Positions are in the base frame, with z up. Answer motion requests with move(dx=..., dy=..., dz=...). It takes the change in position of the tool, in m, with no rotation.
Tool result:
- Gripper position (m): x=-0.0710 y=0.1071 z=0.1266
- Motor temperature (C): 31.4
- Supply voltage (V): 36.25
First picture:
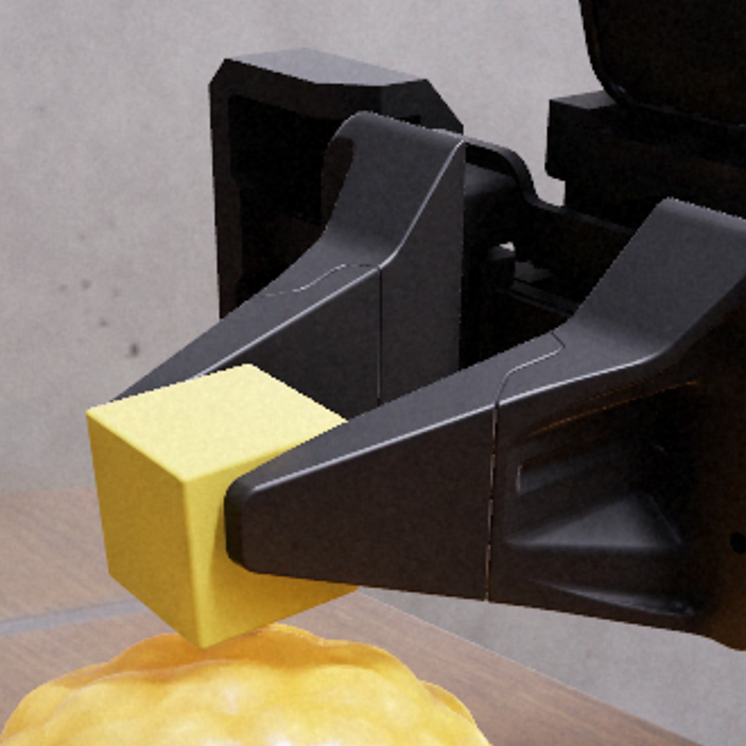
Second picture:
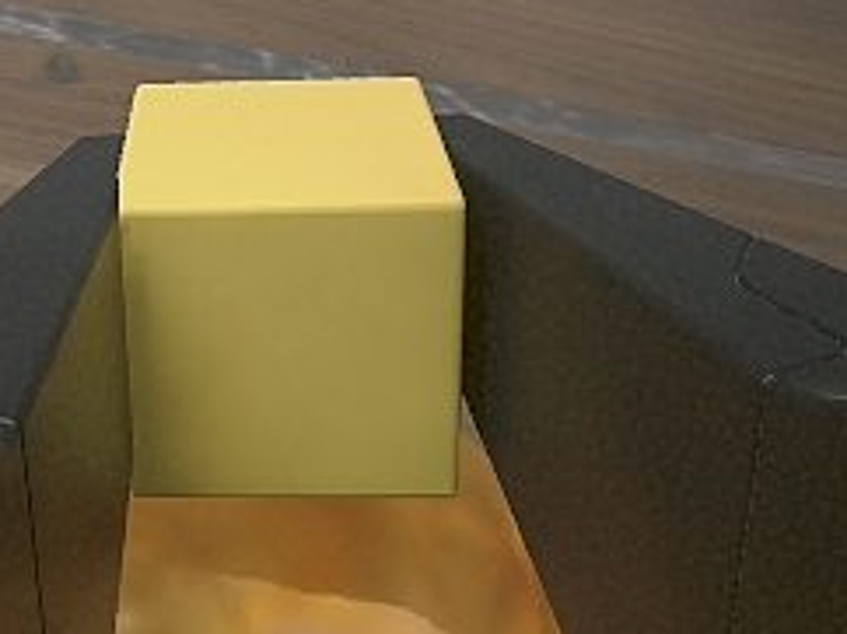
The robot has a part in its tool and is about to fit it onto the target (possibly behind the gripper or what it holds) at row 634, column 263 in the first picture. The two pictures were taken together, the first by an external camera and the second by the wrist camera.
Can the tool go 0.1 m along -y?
move(dx=0.0000, dy=-0.1000, dz=0.0000)

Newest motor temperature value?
31.4 C

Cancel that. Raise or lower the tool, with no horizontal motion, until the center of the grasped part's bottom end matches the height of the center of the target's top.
move(dx=0.0000, dy=0.0000, dz=-0.0069)
